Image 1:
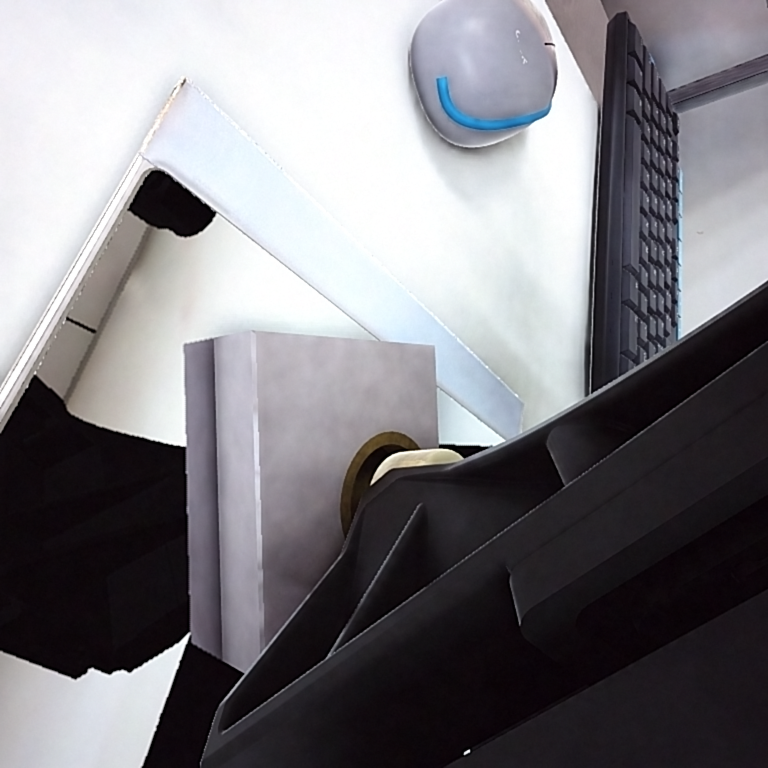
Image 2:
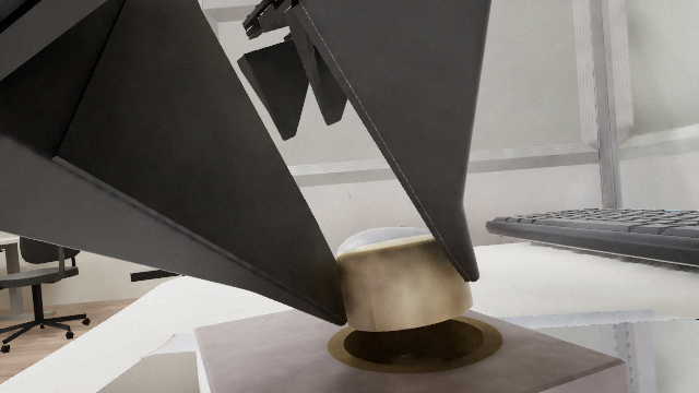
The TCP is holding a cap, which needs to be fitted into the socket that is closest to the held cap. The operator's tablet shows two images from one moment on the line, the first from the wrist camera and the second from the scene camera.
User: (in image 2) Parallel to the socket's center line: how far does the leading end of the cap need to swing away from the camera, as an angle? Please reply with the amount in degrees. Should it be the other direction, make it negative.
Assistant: 3
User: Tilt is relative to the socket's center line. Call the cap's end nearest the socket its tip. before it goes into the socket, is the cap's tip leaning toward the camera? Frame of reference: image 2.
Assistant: yes
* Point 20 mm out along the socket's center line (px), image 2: (405, 254)
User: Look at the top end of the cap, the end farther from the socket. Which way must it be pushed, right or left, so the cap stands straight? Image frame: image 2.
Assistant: Right
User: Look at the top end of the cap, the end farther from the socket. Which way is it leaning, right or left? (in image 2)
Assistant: Left
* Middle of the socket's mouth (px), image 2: (412, 337)
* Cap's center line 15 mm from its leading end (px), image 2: (397, 250)
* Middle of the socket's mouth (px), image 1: (390, 500)
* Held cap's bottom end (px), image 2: (409, 312)
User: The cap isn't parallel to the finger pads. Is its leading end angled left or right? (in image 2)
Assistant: Left
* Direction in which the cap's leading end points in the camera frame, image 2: [0.18, 0.98, -0.06]
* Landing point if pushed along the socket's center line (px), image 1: (389, 501)
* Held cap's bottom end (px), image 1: (405, 503)
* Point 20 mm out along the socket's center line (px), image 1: (445, 507)
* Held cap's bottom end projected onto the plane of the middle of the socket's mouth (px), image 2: (411, 338)
